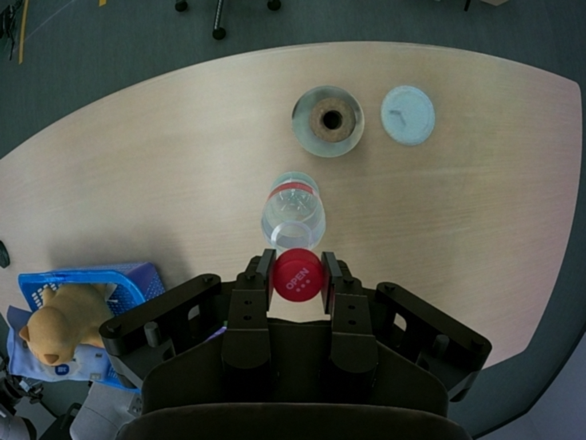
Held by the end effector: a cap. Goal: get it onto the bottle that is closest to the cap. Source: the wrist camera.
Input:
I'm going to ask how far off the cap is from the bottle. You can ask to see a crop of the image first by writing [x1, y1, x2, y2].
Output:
[230, 200, 350, 320]
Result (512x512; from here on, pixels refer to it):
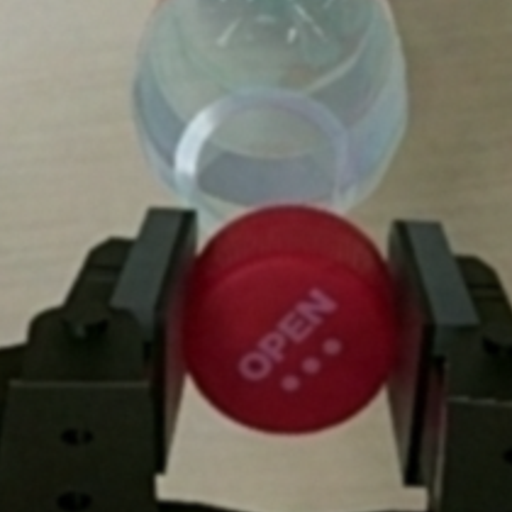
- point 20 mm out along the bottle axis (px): (263, 227)
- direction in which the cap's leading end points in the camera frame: [0.03, -0.29, 0.96]
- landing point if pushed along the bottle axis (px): (289, 177)
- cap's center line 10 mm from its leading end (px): (289, 333)
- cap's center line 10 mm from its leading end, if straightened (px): (290, 336)
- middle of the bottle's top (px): (266, 174)
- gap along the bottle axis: 0.0405 m
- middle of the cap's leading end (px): (290, 298)
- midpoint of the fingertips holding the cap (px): (290, 295)
